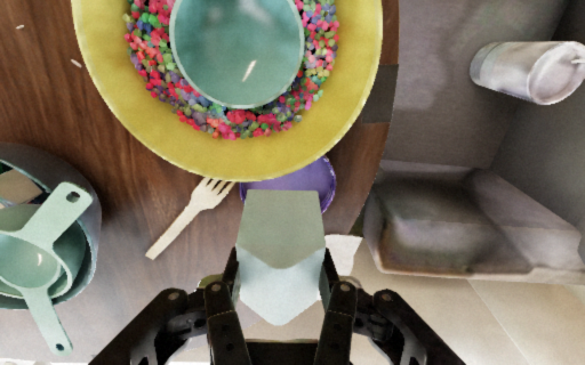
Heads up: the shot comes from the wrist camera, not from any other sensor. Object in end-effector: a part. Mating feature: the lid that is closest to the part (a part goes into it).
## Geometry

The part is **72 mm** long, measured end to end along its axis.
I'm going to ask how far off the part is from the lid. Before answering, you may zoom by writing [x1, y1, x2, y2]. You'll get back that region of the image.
[90, 65, 390, 365]
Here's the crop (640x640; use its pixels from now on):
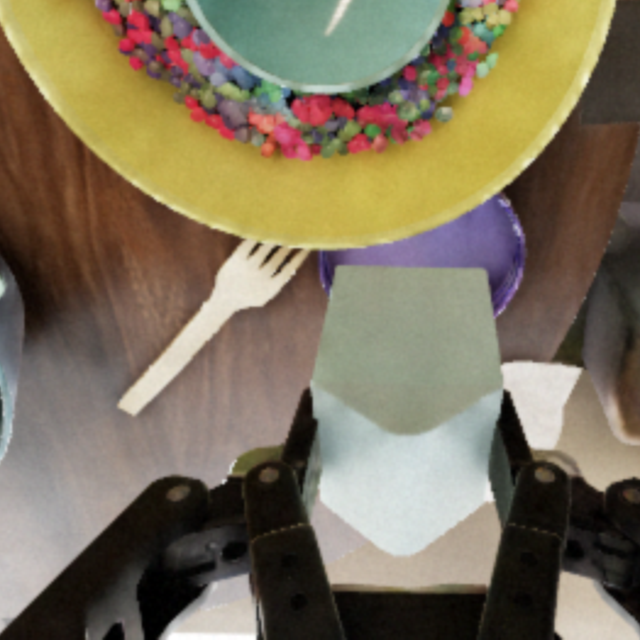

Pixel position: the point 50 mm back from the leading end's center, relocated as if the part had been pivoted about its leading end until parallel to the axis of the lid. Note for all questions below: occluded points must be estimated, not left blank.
(410, 427)

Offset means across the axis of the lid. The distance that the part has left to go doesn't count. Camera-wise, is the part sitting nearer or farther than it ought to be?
nearer

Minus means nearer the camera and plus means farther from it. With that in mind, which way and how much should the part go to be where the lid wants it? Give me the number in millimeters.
+9 mm

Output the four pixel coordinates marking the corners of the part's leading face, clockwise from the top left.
(335, 262), (486, 267), (473, 376), (340, 373)

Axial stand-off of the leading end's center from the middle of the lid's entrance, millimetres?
58 mm

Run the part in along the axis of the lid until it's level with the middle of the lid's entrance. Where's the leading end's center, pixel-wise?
(408, 246)

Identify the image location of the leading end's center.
(409, 323)

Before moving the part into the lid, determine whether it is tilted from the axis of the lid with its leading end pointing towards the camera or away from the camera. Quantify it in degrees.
towards, 4°

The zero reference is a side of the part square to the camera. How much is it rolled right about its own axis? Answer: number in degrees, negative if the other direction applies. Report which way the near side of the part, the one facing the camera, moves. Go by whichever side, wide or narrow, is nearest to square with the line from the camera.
+1

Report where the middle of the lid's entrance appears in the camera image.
(422, 263)

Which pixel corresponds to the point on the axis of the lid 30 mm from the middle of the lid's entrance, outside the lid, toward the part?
(423, 300)

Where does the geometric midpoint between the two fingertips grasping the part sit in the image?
(406, 408)

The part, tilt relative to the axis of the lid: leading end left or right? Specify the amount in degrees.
right, 1°
